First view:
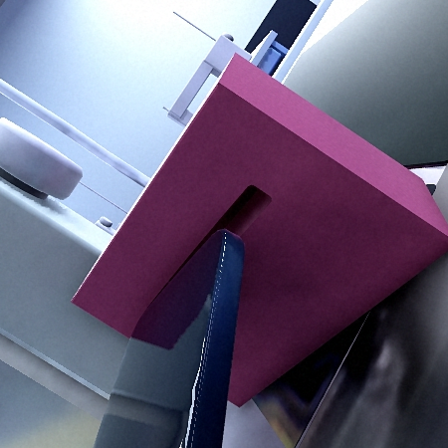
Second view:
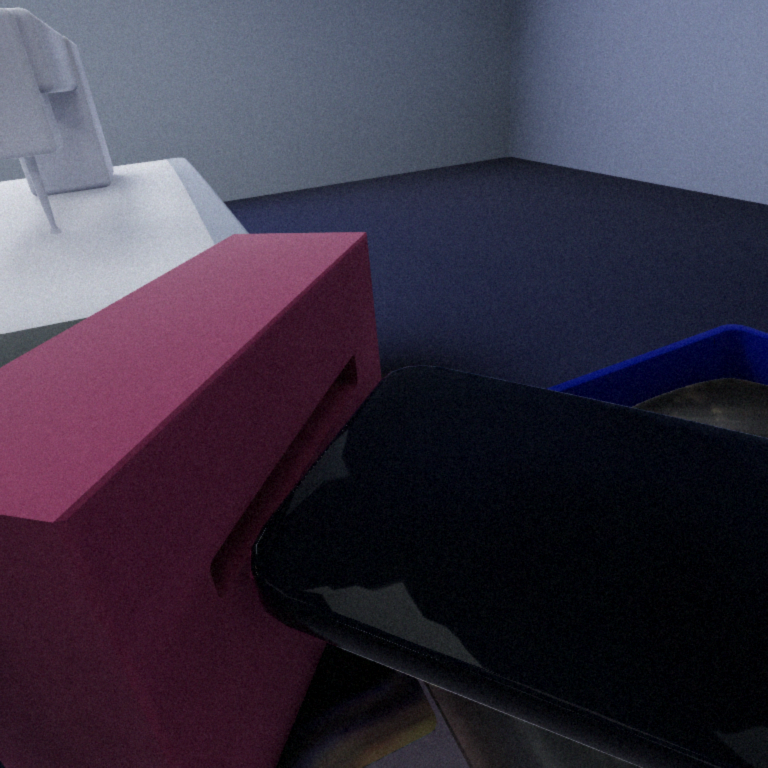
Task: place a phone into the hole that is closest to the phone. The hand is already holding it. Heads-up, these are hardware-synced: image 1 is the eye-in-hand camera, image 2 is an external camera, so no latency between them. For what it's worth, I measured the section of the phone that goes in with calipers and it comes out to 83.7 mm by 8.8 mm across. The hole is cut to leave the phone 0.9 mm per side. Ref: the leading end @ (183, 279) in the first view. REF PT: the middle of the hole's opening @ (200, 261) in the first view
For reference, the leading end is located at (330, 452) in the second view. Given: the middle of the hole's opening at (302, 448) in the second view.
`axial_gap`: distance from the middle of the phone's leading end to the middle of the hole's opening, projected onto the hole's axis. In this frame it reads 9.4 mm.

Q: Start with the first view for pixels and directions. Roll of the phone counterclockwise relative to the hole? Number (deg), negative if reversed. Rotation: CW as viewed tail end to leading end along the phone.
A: 1.2
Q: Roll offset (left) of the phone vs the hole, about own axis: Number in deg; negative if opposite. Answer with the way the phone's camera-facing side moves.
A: 1.2
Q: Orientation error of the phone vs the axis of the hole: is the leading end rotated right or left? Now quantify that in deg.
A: Left, 3.8°
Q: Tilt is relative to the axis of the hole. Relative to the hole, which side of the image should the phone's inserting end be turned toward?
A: Right
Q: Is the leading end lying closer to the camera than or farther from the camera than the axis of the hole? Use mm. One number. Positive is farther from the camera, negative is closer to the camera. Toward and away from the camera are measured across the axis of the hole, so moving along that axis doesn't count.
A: 3.3
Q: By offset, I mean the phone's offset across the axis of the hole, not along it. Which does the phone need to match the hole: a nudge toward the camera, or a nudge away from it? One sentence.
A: It needs a nudge toward the camera.
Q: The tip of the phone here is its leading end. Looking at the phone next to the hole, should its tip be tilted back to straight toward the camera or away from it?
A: Its tip should be tilted back away from the camera.
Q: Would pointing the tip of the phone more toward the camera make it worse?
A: Yes
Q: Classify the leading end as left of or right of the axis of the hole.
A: Left
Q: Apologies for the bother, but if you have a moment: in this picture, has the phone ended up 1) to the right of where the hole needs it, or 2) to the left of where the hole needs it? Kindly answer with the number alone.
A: 2
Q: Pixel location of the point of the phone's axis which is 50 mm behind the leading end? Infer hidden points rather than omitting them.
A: (151, 411)
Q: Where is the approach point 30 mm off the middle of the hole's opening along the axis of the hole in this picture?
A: (184, 316)
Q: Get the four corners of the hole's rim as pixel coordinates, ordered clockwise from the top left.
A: (250, 183), (274, 198), (162, 322), (142, 310)
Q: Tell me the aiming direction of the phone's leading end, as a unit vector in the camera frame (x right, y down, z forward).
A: [0.20, -0.58, 0.79]
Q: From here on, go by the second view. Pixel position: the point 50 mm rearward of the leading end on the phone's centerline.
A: (547, 514)
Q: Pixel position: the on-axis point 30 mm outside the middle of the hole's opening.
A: (421, 460)
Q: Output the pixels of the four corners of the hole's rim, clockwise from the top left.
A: (354, 352), (358, 382), (220, 602), (207, 562)
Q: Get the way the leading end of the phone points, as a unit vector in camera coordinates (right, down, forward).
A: [-0.92, -0.22, 0.32]
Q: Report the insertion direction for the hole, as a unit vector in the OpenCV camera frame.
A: [-0.96, -0.06, 0.28]
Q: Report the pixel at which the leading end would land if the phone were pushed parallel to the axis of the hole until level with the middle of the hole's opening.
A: (293, 448)
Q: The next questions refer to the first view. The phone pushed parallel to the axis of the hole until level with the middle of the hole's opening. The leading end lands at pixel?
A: (188, 263)
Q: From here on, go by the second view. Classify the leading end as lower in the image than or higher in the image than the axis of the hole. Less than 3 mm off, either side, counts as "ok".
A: ok
